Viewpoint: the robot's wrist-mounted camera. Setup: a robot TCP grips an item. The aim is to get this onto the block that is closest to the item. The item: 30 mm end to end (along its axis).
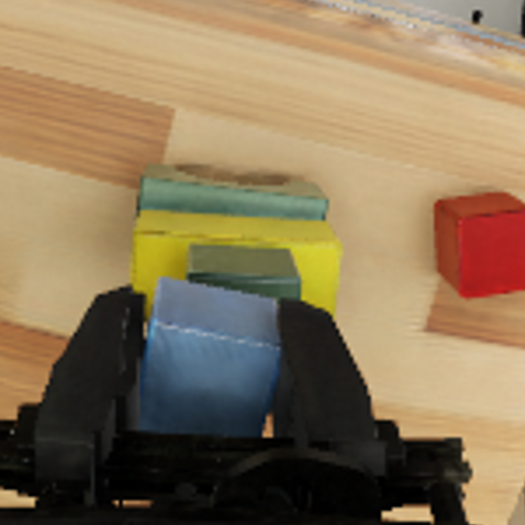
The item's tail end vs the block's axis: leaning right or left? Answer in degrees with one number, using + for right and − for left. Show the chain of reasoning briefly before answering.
Leading end at x=205, y=339
30 mm back along its center line: x=205, y=392
If it were straight, that would be at x=205, y=390
The difference has a component of 0.2 px left
At about 4.73 px/mm, that's 0.2 / 4.73 = 0.0 mm
Its tail end leans asin(0.0 / 30) = 0° that way
Answer: 0
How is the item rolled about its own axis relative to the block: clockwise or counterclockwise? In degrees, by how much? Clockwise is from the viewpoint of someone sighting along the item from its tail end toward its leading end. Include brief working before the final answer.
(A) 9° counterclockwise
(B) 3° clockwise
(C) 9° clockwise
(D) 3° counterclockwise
Across its leading end, its midline runs from x=147, y=327 to x=263, y=351
Matched to the block, that would run from x=146, y=336 to x=264, y=342
So it's rolled about 9° clockwise
Answer: C
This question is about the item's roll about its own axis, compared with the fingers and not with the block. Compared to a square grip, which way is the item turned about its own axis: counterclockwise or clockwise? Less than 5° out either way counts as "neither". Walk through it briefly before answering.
Across its leading end, its midline runs from x=147, y=327 to x=263, y=351
Square in the fingers, that would run from x=146, y=336 to x=264, y=342
So it's rolled about 9° clockwise
Answer: Clockwise
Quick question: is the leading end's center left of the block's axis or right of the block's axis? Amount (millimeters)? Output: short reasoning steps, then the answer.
Leading end at x=205, y=339, block at x=241, y=330
Gap along the axis ≈ 5.8 mm
Pushed straight on, it lands at x=205, y=331
Its miss has a component of 35.8 px left
Scale that way ≈ 3.98 px/mm
Offset = 35.8 / 3.98 = 9.0 mm
Answer: Left, 9.0 mm
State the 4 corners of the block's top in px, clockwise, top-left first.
x=185, y=271, x=304, y=278, x=294, y=386, x=180, y=380
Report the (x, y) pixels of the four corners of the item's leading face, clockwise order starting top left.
x=158, y=273, x=276, y=297, x=250, y=401, x=136, y=379
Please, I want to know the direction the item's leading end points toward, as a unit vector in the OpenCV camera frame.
[-0.08, -0.13, 0.99]
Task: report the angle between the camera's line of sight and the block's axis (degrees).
21°
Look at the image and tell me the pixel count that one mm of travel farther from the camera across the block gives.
3.7
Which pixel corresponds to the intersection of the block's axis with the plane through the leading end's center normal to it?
x=242, y=339
